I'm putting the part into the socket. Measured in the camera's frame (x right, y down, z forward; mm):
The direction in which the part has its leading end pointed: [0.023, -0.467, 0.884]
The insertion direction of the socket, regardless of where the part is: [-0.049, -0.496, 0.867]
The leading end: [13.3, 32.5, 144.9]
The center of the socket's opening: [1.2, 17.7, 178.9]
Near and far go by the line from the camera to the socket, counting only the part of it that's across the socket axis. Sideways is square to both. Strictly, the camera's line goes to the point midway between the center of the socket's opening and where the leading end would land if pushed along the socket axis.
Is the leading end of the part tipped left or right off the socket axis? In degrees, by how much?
4° right
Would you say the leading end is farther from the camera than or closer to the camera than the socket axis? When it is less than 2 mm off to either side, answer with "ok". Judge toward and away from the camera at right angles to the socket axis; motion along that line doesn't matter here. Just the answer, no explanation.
Closer
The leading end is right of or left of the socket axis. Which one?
Right
